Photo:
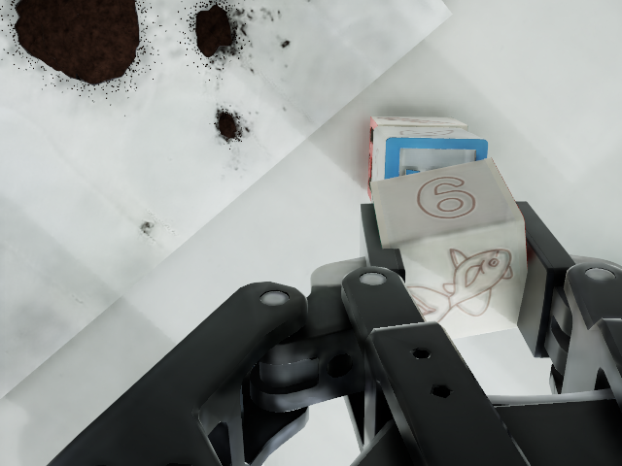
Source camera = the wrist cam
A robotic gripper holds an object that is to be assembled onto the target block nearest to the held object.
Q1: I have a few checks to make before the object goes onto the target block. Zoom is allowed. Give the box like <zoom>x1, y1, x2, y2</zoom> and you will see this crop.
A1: <zoom>290, 50, 560, 320</zoom>
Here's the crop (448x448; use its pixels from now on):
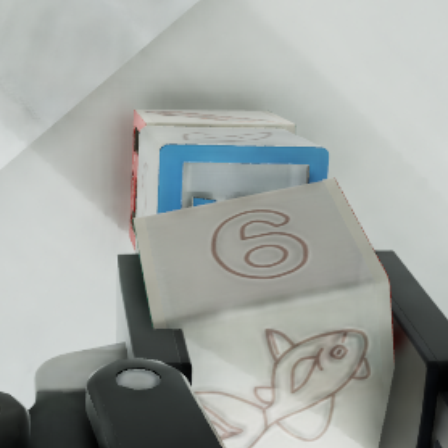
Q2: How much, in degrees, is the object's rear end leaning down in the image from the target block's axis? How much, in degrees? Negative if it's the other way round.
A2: 17
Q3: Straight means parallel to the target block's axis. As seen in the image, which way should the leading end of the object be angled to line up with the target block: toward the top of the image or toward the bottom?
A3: bottom
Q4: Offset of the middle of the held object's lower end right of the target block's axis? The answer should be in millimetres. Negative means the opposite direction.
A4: -4.3
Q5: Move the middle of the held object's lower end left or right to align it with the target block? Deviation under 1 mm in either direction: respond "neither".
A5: right
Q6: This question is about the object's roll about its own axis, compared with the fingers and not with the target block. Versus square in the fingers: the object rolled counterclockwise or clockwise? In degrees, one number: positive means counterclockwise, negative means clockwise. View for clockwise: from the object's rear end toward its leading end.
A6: 11
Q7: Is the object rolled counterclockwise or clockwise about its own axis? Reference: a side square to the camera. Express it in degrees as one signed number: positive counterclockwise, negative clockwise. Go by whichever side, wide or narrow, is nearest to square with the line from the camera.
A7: -9
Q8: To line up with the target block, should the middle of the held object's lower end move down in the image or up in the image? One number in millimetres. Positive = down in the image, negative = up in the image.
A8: -2.7
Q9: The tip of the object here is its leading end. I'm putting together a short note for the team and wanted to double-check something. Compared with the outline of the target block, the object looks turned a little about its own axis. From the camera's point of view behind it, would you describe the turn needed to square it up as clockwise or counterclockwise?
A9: Clockwise
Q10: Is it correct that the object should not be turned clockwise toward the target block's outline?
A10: No
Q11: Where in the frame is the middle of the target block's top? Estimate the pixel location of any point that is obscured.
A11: [240, 228]
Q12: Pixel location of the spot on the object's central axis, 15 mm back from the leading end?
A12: [261, 333]
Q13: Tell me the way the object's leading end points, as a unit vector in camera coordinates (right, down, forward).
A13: [-0.02, -0.53, 0.85]
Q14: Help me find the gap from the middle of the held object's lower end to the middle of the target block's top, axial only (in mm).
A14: 26.5
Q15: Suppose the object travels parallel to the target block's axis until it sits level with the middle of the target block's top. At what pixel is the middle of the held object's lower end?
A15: [215, 243]
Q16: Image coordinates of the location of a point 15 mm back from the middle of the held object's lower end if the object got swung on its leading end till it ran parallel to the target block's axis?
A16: [264, 305]
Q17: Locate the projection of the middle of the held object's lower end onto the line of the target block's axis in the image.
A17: [272, 262]
